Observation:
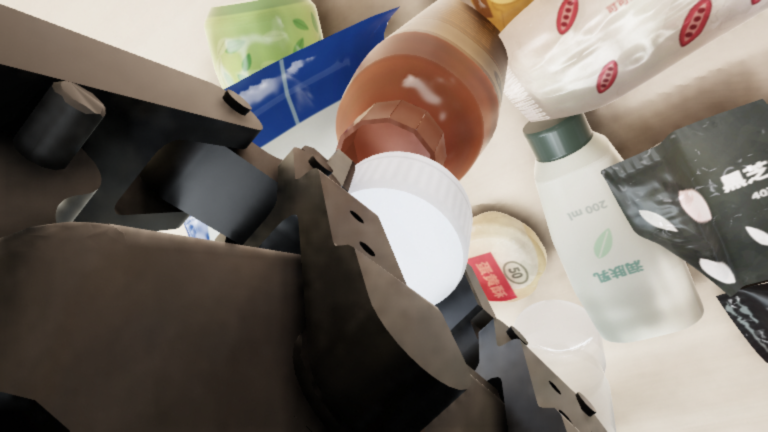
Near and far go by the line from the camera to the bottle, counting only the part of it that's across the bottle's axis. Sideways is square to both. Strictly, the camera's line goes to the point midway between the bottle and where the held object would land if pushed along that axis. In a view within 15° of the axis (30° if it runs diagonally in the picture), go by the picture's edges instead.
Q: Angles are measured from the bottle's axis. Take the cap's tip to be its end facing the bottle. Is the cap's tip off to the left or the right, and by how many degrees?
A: The left, 2°
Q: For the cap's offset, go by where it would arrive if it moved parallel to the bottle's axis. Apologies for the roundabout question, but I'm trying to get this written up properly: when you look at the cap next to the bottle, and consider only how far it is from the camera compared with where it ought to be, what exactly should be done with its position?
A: Move it closer to the camera
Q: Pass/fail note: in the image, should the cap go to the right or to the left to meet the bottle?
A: To the left
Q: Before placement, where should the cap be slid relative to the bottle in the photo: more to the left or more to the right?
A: It should be slid more to the left.
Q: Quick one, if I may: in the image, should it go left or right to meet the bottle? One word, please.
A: left
